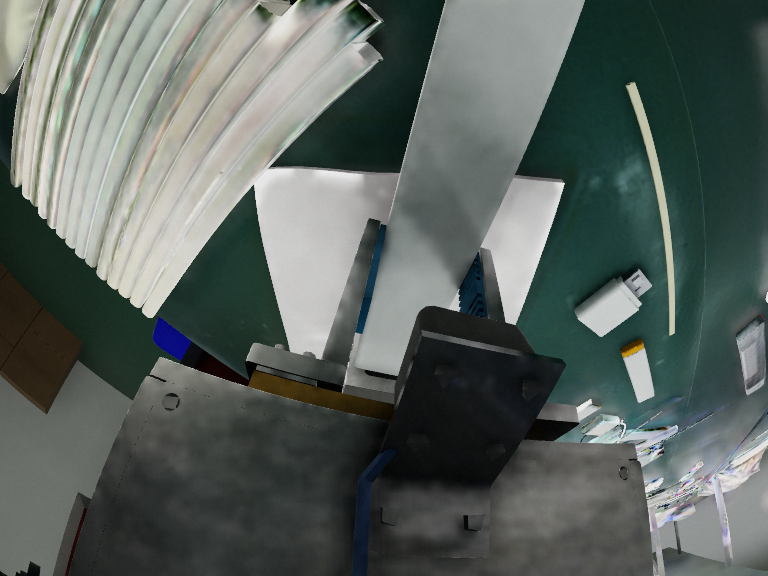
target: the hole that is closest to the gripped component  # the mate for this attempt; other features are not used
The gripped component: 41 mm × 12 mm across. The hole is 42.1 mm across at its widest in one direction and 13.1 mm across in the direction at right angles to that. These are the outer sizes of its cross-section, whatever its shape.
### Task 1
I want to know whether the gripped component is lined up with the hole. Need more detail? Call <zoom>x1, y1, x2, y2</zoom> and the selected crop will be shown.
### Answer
<zoom>250, 120, 530, 400</zoom>
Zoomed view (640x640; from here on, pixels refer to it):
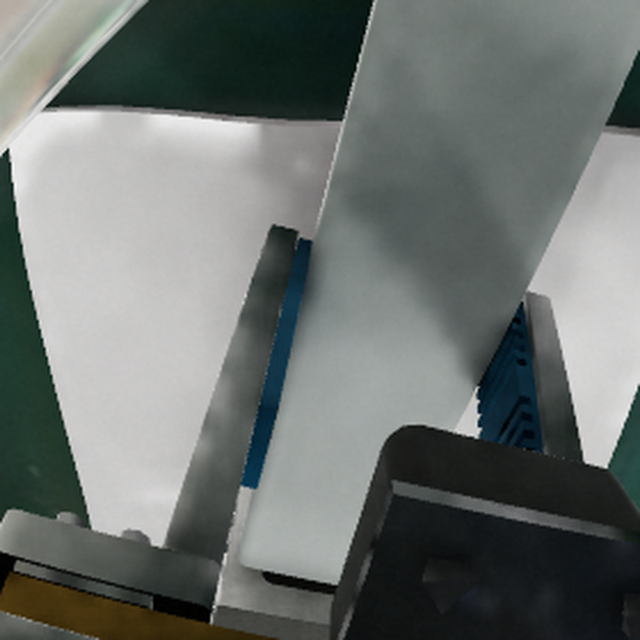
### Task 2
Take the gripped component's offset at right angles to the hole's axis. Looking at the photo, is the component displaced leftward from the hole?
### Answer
Yes
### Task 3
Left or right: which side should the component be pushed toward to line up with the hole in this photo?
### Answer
right
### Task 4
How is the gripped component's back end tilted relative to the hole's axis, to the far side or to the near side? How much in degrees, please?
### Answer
4° to the near side
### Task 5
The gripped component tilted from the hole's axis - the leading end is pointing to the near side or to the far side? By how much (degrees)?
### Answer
4° to the far side
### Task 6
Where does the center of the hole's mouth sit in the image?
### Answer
(330, 576)
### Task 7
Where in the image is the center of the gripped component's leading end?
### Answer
(305, 561)
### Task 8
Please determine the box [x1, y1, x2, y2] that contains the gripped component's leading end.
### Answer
[234, 530, 373, 591]
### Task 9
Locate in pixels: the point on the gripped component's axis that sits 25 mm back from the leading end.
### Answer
(323, 517)
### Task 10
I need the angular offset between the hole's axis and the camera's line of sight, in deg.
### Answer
34
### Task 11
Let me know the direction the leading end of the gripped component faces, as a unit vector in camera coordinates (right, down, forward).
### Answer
[-0.19, 0.66, 0.72]
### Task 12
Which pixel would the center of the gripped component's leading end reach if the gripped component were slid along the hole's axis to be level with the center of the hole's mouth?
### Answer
(303, 567)
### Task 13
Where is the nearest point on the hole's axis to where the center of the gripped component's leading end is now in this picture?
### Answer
(333, 570)
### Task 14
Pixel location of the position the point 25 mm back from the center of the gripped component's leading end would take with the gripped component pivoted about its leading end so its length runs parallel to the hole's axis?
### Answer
(324, 512)
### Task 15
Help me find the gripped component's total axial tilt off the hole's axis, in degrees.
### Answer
4
